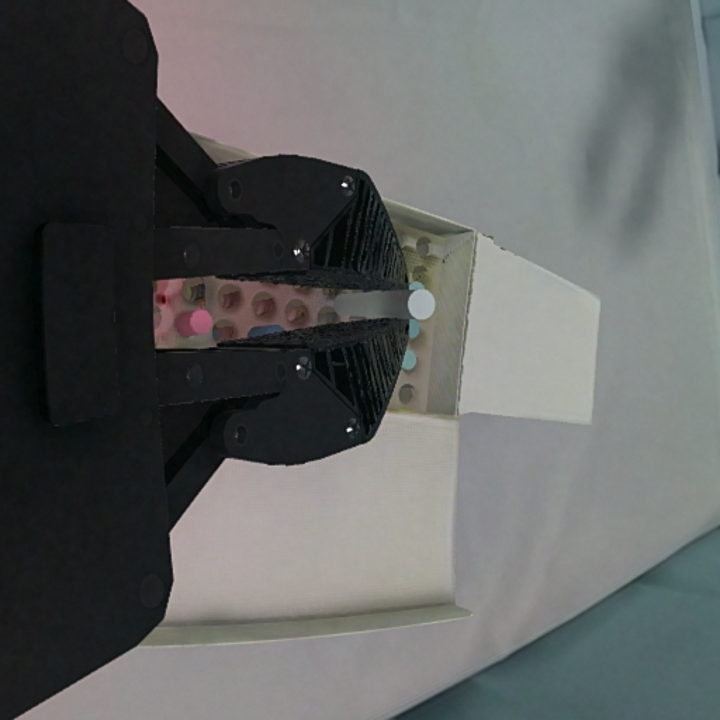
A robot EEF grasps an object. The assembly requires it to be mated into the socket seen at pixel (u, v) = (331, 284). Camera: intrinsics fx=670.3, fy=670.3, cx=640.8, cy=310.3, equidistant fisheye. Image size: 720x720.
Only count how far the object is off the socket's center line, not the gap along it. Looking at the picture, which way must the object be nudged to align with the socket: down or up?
Up
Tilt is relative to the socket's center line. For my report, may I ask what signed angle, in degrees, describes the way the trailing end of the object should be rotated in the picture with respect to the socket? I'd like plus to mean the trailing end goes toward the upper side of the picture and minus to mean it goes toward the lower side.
+2°
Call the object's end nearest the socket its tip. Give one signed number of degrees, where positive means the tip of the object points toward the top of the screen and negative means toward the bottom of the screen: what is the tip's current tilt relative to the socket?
2
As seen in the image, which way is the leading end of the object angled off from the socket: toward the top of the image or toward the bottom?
top
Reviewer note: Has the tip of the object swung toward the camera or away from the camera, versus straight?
The tip has swung 10° away from the camera.
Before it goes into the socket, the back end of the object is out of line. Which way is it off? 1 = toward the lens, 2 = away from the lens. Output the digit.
1
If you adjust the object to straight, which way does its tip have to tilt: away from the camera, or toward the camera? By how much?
Toward the camera, 10 degrees
